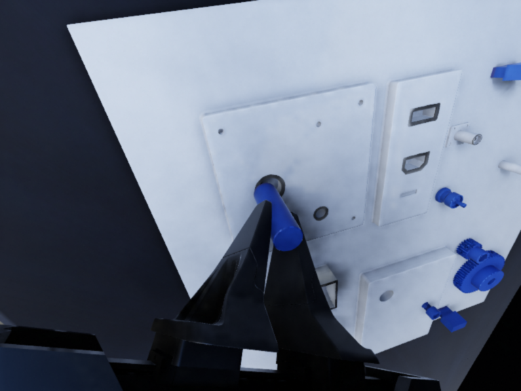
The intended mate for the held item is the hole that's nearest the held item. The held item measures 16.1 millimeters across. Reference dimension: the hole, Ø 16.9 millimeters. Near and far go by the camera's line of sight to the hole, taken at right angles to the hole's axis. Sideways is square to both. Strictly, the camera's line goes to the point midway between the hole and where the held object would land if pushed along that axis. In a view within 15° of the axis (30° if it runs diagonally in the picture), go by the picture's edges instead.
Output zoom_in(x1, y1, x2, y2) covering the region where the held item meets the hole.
zoom_in(210, 140, 320, 250)
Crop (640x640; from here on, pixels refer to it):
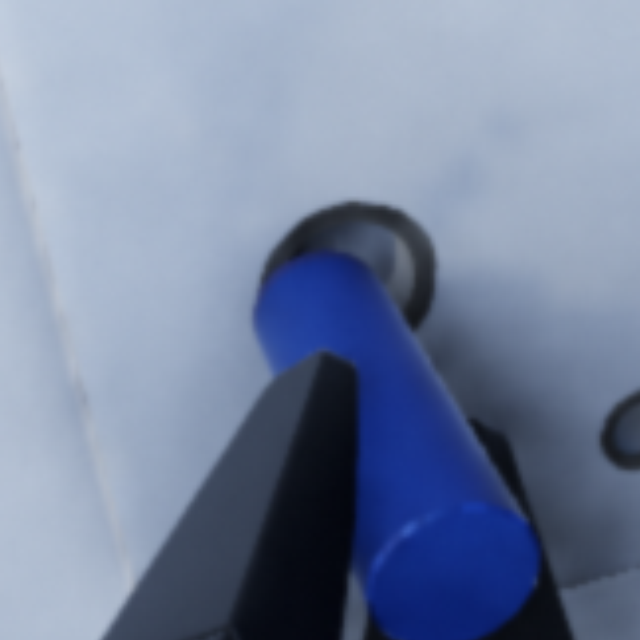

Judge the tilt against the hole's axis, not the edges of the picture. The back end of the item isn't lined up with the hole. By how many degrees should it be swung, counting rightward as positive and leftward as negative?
+2°

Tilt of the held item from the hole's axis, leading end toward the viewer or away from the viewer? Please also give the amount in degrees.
Toward, 1°
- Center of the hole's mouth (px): (348, 289)
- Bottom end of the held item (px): (318, 310)
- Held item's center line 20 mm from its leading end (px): (364, 401)
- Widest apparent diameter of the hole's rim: 145 px
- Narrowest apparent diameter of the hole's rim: 124 px
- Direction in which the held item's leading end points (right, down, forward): [-0.22, -0.49, 0.85]
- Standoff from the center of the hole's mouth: 1.4 mm
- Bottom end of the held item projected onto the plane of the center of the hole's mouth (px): (315, 305)
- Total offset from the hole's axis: 4.3 mm
